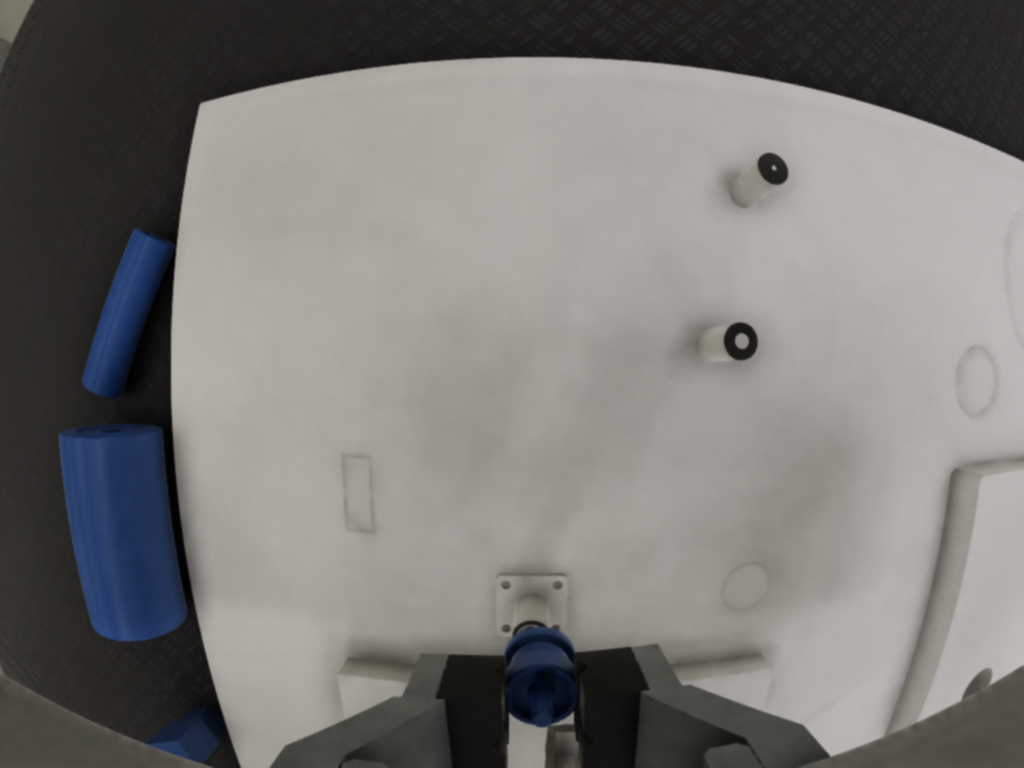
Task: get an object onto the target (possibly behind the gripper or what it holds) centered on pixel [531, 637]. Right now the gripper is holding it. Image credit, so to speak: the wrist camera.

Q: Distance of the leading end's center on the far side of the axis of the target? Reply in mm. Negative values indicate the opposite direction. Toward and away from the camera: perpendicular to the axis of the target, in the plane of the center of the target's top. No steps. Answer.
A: -1.4

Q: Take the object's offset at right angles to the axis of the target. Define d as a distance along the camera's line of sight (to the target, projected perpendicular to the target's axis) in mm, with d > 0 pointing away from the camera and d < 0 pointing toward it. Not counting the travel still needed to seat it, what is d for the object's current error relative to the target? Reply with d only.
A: -1.4

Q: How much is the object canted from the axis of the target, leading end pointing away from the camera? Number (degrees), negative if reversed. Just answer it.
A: 4.4

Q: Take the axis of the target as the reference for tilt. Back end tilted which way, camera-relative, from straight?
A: Toward the camera.

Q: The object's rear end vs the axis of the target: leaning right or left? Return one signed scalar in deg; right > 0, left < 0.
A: 0.7
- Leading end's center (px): (539, 657)
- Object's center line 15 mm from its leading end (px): (541, 696)
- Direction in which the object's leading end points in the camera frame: [0.03, 0.05, 1.00]
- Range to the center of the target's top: 11.3 cm
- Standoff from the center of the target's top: 10.3 mm
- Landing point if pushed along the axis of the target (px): (538, 632)
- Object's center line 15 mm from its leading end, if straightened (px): (540, 701)
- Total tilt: 4.4°
